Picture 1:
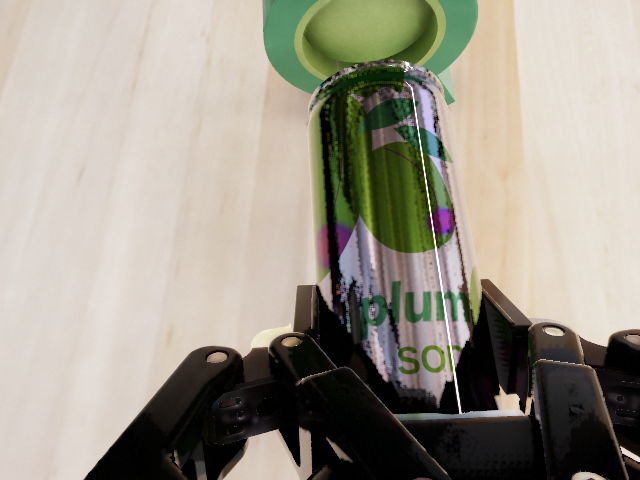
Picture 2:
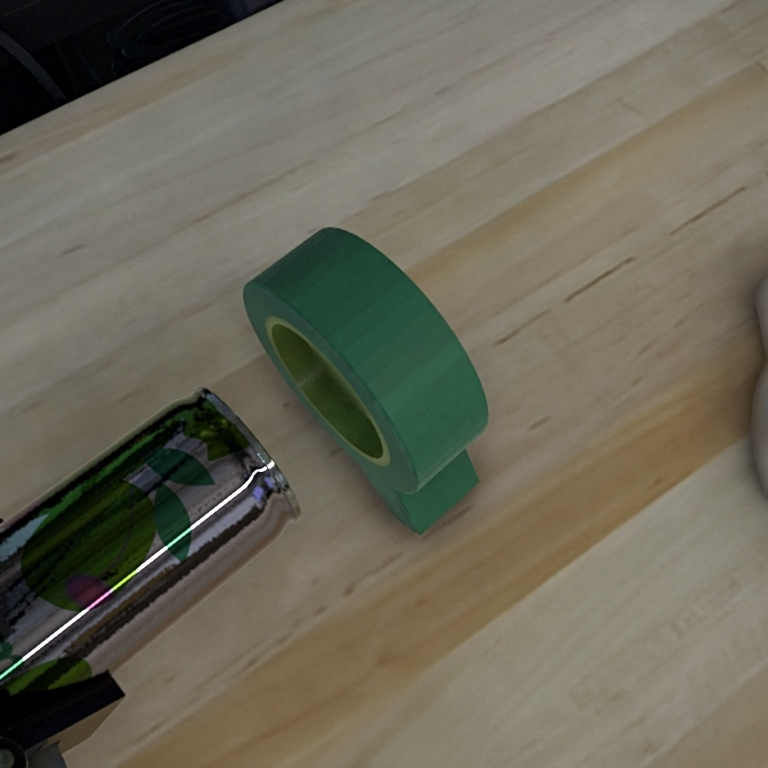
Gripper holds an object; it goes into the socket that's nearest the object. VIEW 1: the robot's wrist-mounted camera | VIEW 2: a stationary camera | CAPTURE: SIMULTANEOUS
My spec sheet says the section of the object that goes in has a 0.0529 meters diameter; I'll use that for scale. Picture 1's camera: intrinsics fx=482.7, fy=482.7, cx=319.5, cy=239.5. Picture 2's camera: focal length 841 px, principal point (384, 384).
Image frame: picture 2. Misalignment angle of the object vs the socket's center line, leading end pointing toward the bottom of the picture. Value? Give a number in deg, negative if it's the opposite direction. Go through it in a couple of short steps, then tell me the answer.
Leading end at (249, 452)
50 mm back along its center line: (112, 557)
If it were straight, that would be at (115, 560)
The difference has a component of 4.0 px toward the top of the picture
At about 3.43 px/mm, that's 4.0 / 3.43 = 1.2 mm
Its tail end leans asin(1.2 / 50) = 1° that way, so its leading end points toward the bottom of the picture
Final answer: 1
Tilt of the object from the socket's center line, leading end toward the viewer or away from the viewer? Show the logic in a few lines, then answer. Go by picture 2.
If it were straight, the object would be seen about 84° from end-on
It's seen about 81° from end-on
Its tail end leans 84 - 81 = 3° toward the viewer, so its leading end points away from the viewer
Final answer: away
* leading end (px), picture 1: (375, 106)
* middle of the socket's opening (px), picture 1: (369, 40)
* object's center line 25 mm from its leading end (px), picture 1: (381, 163)
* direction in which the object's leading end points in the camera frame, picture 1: [-0.06, -0.93, 0.36]
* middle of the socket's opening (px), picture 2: (326, 392)
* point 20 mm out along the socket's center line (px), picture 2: (277, 432)
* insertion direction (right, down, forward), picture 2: [0.74, -0.61, 0.28]
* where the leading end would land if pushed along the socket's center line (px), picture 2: (324, 391)
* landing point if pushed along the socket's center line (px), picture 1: (367, 40)
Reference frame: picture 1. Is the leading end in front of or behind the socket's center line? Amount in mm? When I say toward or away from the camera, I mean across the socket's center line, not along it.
0.3 mm in front
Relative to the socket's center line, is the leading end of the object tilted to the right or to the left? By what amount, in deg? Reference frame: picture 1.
0°
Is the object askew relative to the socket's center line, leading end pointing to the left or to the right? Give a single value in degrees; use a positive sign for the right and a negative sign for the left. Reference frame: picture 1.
0
